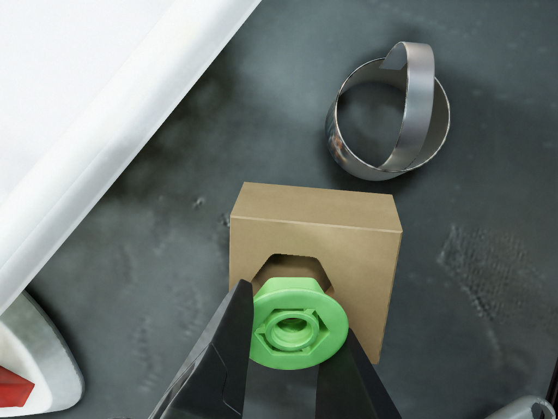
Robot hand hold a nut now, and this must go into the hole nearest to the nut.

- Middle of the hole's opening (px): (292, 288)
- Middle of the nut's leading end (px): (289, 305)
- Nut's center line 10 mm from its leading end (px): (291, 328)
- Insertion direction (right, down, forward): [0.09, -0.42, 0.90]
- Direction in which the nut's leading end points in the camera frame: [-0.05, -0.55, 0.83]
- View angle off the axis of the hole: 34 degrees
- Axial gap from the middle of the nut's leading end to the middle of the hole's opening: 7.2 mm
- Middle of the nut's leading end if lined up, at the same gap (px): (290, 300)
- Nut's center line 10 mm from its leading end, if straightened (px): (287, 324)
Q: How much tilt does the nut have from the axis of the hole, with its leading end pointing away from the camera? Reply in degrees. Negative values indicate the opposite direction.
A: -8
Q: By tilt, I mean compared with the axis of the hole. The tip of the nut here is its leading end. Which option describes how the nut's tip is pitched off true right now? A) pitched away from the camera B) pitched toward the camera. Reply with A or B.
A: B
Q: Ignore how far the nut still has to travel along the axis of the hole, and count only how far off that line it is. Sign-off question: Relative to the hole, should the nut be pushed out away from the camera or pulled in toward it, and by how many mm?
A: In toward the camera, 1.7 mm
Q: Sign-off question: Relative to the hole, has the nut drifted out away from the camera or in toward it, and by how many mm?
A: Out away from the camera, 1.7 mm
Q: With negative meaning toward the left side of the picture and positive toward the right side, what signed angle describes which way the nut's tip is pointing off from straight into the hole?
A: -8°
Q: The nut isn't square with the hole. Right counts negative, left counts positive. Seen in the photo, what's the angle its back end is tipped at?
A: -8°
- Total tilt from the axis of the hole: 12 degrees
